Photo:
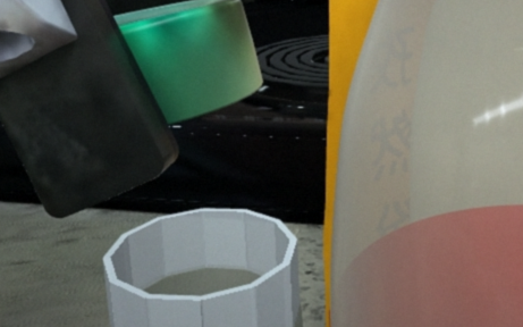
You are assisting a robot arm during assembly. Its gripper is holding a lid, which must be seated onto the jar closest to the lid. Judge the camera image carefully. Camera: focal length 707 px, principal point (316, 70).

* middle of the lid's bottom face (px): (153, 108)
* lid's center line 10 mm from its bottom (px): (140, 57)
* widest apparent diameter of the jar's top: 194 px
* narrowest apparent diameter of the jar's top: 90 px
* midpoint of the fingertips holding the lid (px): (162, 153)
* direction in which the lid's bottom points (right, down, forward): [0.22, 0.96, 0.16]
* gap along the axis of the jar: 27.2 mm
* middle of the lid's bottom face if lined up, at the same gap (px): (191, 112)
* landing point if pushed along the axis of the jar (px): (165, 241)

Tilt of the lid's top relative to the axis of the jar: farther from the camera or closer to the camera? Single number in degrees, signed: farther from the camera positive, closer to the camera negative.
6

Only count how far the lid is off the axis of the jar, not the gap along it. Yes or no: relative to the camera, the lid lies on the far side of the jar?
Yes

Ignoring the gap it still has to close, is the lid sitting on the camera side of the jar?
No

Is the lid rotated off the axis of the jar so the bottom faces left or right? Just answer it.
right

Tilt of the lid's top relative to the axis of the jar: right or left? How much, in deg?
10° left
